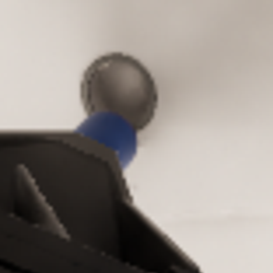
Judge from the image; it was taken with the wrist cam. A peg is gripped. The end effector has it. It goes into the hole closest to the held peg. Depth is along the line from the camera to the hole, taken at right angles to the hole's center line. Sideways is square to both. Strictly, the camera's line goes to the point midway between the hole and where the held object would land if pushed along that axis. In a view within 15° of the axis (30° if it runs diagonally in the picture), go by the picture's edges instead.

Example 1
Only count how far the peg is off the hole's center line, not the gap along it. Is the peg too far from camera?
Yes

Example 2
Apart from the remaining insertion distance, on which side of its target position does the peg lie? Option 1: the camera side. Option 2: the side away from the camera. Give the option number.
2

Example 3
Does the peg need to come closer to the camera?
Yes.

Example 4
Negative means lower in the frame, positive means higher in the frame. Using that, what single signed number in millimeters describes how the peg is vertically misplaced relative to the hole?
-9.0 mm

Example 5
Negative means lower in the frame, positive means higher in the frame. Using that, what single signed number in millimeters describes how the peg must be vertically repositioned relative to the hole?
+9.0 mm
